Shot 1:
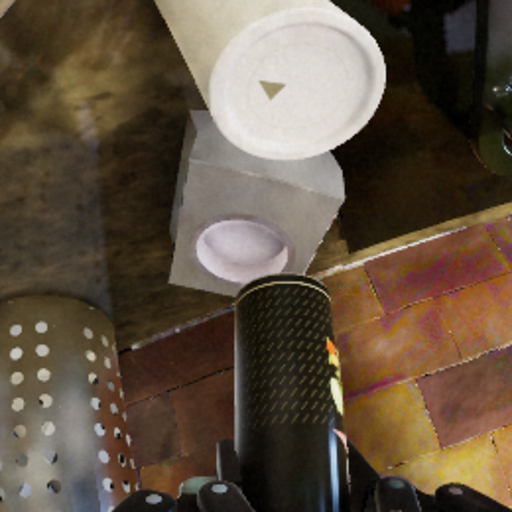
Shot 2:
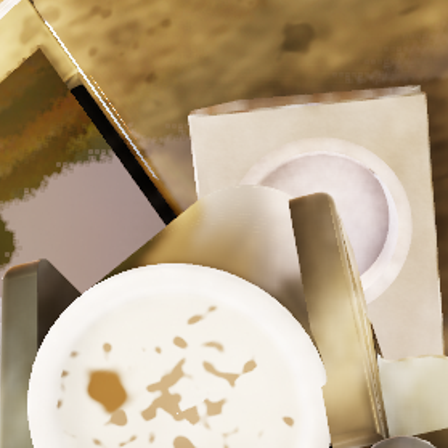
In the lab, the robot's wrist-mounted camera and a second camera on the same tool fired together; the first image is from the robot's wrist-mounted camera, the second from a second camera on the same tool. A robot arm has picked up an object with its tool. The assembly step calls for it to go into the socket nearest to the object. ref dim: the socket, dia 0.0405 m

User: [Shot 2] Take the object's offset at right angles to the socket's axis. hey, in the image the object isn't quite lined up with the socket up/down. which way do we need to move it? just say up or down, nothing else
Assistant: up
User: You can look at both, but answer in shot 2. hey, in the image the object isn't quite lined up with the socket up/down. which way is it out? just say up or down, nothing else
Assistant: down
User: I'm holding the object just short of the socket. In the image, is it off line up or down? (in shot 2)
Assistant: down
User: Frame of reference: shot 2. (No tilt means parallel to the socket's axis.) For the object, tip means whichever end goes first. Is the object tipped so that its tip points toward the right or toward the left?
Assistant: Its tip points toward the right.
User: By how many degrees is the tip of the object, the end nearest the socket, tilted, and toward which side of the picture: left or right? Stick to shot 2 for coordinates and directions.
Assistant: 8° to the right
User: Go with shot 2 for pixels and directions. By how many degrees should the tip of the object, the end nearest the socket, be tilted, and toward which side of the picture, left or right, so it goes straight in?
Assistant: 8° to the left
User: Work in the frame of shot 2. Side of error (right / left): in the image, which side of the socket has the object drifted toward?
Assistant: Left
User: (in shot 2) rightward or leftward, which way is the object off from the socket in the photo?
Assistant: leftward
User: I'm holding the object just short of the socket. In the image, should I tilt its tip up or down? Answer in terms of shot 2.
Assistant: Up
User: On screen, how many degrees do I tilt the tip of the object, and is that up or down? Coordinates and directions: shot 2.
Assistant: 2°, up
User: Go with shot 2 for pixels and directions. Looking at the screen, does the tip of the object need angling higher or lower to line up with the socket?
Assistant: Higher
